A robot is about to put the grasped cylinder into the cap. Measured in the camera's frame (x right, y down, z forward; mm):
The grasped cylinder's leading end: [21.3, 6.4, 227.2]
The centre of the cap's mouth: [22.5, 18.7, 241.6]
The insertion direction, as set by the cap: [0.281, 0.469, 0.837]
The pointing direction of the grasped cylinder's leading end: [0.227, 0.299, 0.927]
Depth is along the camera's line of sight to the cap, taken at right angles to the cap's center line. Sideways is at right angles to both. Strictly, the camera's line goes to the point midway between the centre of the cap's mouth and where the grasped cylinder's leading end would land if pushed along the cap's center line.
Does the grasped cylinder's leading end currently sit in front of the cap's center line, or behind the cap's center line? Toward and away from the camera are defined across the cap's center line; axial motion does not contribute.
behind
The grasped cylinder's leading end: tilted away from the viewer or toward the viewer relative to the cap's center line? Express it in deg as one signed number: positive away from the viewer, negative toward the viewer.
11
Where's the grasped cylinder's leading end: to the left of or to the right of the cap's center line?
right
